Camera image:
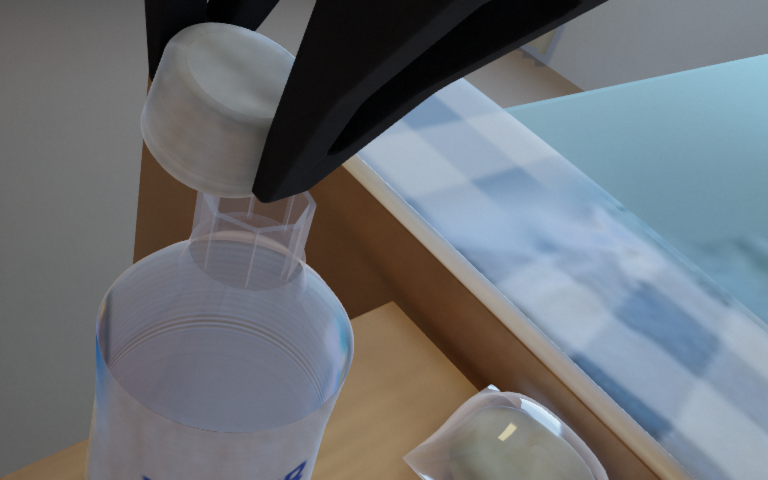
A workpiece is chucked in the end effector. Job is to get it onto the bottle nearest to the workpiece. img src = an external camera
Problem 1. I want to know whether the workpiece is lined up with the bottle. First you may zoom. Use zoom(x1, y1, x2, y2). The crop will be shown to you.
zoom(0, 0, 420, 420)
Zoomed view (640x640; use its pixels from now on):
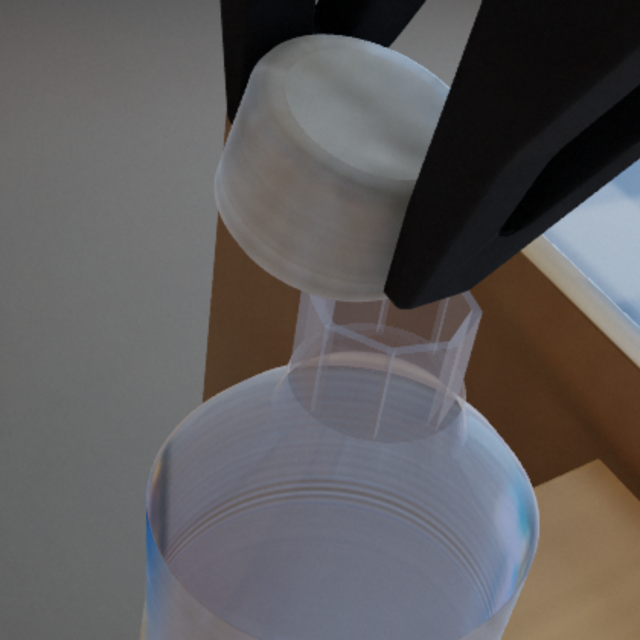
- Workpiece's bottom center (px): (327, 222)
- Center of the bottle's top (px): (394, 297)
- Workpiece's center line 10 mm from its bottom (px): (351, 168)
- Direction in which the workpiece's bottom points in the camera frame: [-0.46, 0.57, 0.68]
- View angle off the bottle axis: 53°
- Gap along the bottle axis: 8.5 mm
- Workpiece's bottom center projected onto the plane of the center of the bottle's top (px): (319, 274)
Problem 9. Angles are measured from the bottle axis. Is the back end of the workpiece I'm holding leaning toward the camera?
Yes.
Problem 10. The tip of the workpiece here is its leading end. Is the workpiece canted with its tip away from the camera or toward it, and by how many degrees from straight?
Tip away from the camera, 10°
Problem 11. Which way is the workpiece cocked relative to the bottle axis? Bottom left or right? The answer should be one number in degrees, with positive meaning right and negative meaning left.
-11
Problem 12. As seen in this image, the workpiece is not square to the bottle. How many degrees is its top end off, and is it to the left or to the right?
11 degrees, to the right
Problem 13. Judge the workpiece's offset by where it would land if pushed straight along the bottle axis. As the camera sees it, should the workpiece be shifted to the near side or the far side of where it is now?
the near side
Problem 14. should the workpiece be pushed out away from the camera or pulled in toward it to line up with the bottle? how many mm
pulled in toward the camera, 1.8 mm
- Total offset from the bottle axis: 10.4 mm
